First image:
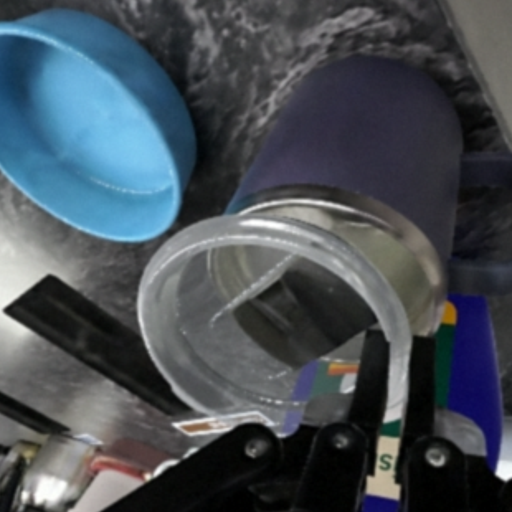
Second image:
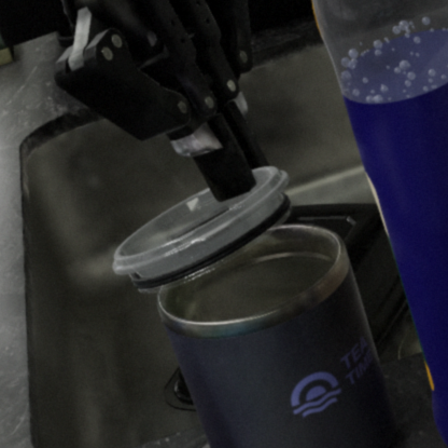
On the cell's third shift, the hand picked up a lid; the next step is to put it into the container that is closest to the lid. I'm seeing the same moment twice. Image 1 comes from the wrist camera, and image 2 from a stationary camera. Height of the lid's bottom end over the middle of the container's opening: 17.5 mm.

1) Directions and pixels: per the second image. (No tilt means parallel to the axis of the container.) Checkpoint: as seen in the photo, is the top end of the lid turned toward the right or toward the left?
left
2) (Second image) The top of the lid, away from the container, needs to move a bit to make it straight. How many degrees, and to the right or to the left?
9.6° to the right
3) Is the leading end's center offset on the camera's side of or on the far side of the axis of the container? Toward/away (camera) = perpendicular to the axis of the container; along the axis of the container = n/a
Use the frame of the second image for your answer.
camera's side
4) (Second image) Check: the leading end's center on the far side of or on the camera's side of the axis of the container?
camera's side
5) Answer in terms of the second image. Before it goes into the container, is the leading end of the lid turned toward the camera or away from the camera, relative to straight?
toward
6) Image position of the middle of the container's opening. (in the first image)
(319, 298)
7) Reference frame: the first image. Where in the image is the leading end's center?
(279, 319)
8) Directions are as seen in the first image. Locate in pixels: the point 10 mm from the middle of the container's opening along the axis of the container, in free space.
(312, 319)
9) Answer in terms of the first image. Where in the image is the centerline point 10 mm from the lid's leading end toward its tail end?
(272, 337)
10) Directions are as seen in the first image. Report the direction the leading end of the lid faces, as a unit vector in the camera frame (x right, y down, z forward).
[0.21, -0.61, 0.76]
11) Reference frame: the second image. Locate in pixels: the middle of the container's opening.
(249, 271)
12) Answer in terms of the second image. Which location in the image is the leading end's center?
(215, 248)
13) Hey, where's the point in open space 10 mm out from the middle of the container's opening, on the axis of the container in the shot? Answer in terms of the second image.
(243, 252)
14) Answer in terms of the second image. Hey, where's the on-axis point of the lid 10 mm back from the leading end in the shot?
(204, 229)
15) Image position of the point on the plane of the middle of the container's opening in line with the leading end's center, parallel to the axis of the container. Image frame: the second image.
(227, 282)
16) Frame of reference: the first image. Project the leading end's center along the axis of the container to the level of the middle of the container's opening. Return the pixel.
(293, 282)
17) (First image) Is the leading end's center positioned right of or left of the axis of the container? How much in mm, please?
11.0 mm left
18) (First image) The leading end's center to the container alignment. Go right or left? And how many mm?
11.0 mm right
